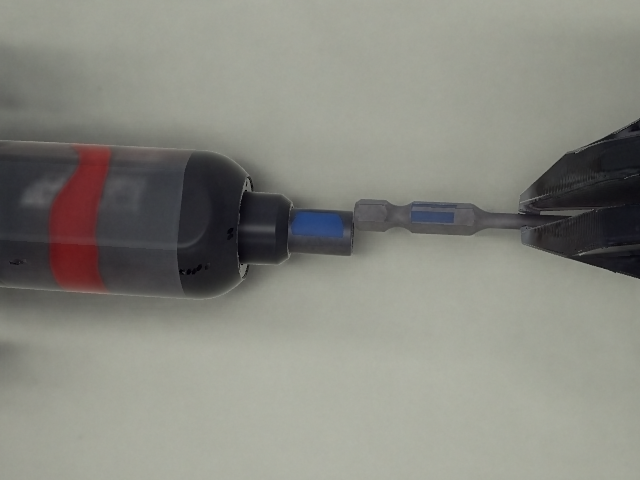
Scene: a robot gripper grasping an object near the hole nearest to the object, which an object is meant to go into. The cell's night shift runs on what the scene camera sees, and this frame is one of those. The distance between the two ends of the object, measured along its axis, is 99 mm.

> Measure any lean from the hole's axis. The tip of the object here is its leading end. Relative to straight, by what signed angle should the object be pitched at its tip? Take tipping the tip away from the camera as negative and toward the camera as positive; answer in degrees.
+4°
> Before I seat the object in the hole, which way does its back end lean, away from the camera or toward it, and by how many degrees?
Toward the camera, by 4 degrees.
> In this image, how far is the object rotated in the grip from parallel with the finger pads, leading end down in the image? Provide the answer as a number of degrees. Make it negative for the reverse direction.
0
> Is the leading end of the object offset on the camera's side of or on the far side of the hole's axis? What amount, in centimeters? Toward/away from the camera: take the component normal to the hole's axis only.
Can't tell exactly from this view: somewhere between 3.30 cm to the camera's side and 0.30 cm to the camera's side. A closer look or another angle would help.
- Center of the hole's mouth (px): [353, 233]
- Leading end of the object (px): [354, 214]
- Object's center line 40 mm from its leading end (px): [541, 222]
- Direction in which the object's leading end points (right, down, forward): [-0.99, -0.05, 0.13]
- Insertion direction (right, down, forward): [-1.00, -0.06, 0.07]
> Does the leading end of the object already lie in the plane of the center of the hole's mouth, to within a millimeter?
Yes
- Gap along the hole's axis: 0.04 cm
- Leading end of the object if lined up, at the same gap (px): [354, 233]
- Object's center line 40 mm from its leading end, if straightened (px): [539, 224]
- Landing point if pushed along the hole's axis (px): [353, 214]
